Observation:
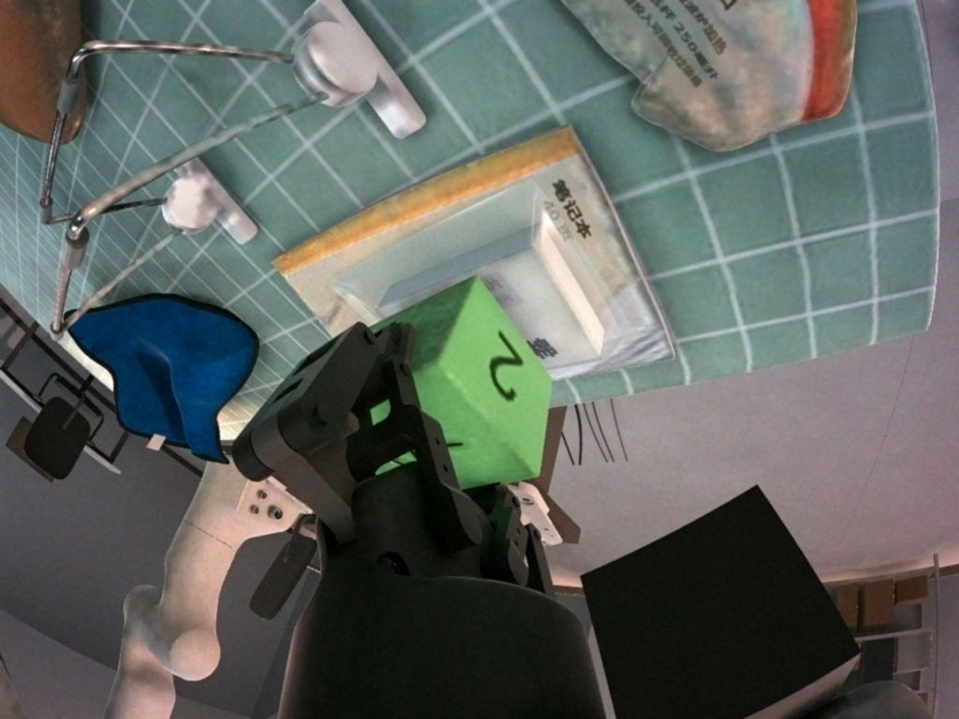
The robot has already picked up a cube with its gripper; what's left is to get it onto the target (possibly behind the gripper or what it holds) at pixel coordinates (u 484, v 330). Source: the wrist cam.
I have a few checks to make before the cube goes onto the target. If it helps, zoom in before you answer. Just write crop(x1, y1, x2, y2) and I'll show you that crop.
crop(200, 120, 660, 580)
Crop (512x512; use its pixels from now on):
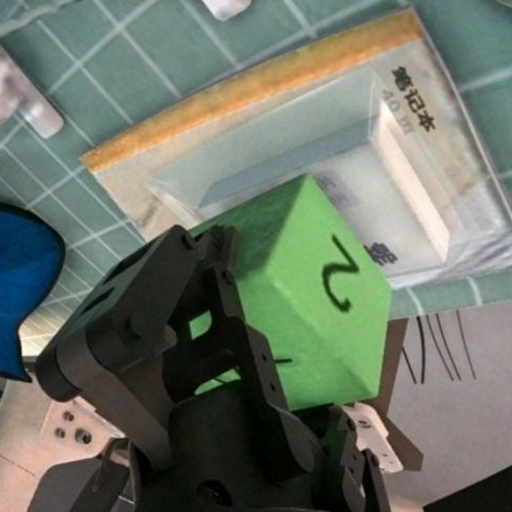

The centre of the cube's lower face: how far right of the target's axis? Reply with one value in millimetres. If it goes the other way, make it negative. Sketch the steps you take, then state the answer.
Leading end at (285, 258), target at (315, 234)
Gap along the axis ≈ 15.0 mm
Pushed straight on, it lands at (295, 235)
Its miss has a component of 18.6 px left
Scale that way ≈ 2.14 px/mm
Offset = 18.6 / 2.14 = 8.7 mm
Answer: -8.7

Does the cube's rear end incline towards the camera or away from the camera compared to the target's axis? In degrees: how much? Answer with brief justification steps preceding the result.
Leading end at (285, 258)
30 mm back along its center line: (268, 302)
If it were straight, that would be at (264, 312)
The difference has a component of 8.9 px towards the camera
At about 1.19 px/mm, that's 8.9 / 1.19 = 7.5 mm
Its rear end leans asin(7.5 / 30) = 14° that way, so its leading end points away from the camera
Answer: towards, 14 degrees

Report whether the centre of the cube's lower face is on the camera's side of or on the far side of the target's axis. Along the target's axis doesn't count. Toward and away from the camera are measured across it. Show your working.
Leading end at (285, 258), target at (315, 234)
Gap along the axis ≈ 15.0 mm
Pushed straight on, it lands at (295, 235)
Its miss has a component of 8.2 px away from the camera
Scale that way ≈ 1.34 px/mm
Offset = 8.2 / 1.34 = 6.1 mm
Answer: far side

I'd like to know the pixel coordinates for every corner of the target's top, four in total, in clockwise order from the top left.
(183, 207), (372, 129), (461, 265), (279, 301)

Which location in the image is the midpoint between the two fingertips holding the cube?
(265, 307)

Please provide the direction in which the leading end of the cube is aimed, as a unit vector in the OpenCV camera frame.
[0.20, -0.61, 0.77]

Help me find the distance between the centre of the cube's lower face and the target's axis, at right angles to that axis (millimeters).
10.6 mm
